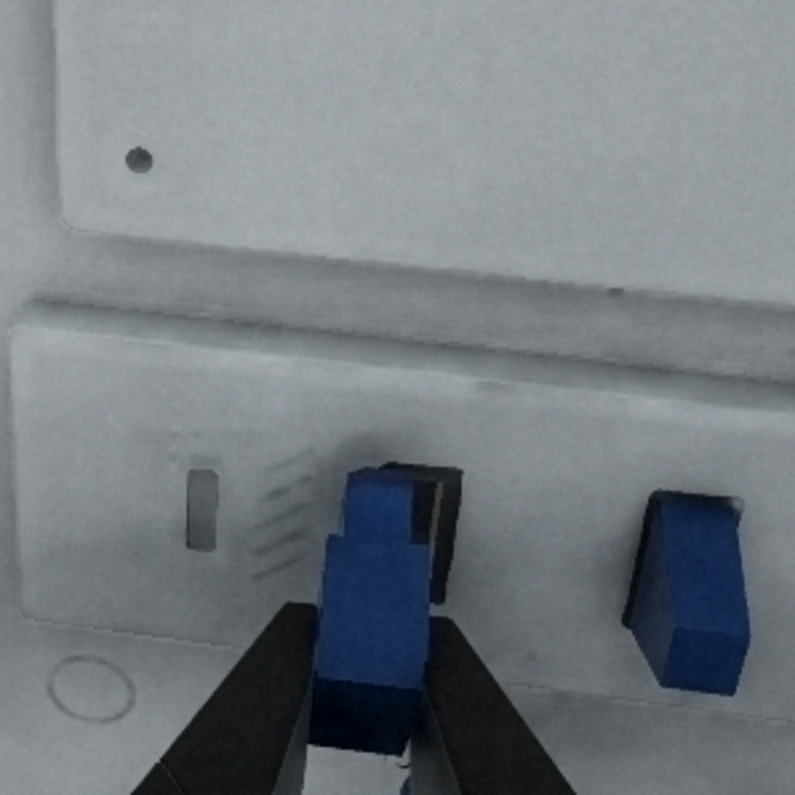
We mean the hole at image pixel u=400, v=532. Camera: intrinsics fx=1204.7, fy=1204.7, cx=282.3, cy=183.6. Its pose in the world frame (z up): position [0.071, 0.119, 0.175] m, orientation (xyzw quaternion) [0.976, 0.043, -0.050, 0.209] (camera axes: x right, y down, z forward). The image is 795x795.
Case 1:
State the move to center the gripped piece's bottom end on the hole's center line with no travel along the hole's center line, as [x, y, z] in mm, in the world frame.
[4.2, -10.2, 0.0]
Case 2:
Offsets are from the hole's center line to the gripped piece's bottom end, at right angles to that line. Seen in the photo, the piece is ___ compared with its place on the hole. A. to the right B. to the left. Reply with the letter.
B
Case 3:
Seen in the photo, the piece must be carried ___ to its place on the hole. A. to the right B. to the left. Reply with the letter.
A
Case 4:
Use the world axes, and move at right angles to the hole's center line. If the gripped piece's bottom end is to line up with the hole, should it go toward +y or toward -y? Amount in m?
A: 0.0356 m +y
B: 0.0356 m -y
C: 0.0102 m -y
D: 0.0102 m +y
C
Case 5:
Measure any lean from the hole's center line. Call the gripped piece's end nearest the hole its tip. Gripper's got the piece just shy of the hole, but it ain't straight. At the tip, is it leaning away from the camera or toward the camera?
Toward
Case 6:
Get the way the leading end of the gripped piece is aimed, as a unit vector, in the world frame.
[-0.03, 0.38, -0.92]
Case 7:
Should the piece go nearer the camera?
No
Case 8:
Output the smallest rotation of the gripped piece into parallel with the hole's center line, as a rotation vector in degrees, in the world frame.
[-23, -2, 0]
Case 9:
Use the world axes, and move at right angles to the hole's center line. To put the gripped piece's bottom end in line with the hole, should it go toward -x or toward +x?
+x
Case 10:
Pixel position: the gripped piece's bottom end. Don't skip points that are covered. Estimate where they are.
(373, 501)
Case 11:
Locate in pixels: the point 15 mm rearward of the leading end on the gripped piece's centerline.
(367, 616)
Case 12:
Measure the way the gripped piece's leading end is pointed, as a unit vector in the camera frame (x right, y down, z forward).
[0.10, -0.72, 0.68]
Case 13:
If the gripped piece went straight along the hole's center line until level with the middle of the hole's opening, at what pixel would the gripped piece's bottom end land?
(376, 467)
